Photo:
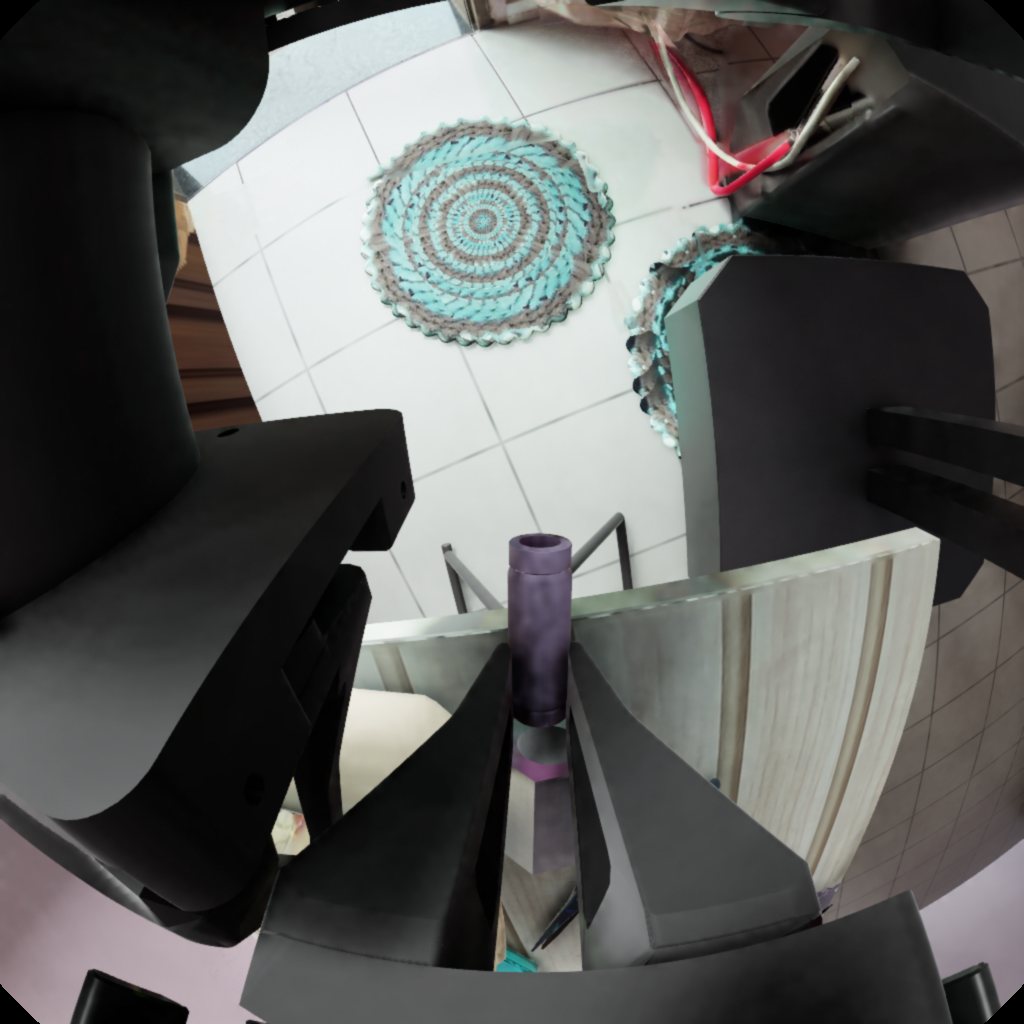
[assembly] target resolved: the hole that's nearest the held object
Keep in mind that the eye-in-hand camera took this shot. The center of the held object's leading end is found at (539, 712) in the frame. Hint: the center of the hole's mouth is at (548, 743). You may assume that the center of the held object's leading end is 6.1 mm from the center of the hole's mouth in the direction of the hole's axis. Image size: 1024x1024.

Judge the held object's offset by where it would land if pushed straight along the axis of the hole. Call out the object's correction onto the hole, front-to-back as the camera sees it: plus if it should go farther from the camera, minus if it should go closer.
-5 mm
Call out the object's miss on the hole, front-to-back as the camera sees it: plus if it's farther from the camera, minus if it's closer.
+5 mm
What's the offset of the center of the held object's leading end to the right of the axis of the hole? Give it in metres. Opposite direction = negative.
-0.002
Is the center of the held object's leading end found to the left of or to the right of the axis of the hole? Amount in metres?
0.002 m left
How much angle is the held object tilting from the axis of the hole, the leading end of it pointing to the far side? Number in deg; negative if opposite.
-1
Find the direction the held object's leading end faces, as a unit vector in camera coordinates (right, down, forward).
[0.02, 0.97, 0.25]
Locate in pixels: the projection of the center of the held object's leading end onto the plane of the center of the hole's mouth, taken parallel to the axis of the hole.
(539, 730)
